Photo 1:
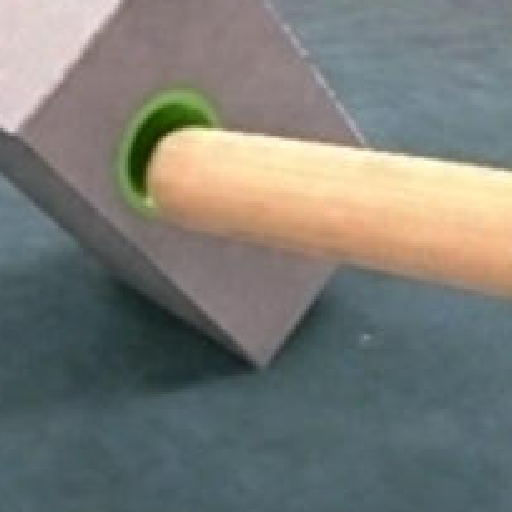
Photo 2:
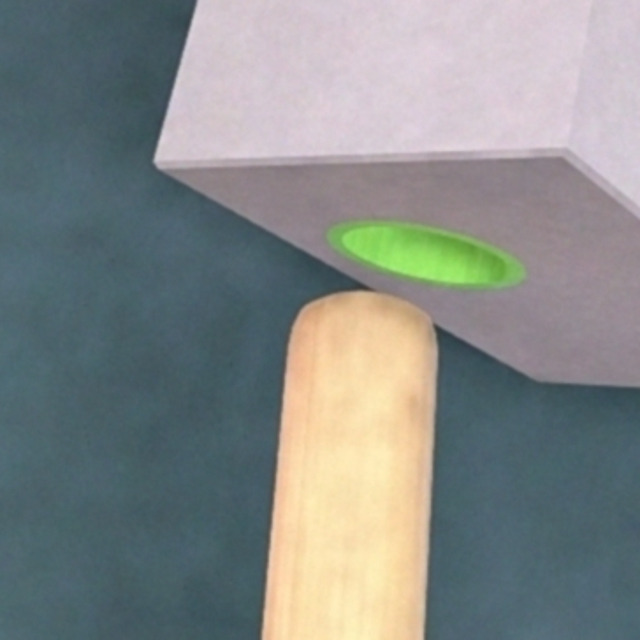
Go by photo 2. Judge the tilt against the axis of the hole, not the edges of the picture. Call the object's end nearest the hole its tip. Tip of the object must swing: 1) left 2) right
2
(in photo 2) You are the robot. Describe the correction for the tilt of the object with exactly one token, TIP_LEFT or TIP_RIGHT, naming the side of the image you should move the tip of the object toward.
TIP_RIGHT
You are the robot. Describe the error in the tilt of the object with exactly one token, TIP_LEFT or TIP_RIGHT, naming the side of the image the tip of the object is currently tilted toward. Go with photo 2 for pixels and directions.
TIP_LEFT
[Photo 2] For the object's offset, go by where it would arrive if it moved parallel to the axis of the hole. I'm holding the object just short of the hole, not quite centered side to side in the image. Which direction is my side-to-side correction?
Rightward.
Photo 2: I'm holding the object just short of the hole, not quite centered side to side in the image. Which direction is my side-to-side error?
Leftward.
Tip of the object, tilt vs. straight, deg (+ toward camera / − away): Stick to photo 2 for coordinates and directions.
-9°
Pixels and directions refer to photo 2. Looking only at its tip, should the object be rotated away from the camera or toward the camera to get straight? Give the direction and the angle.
Toward the camera, 9°
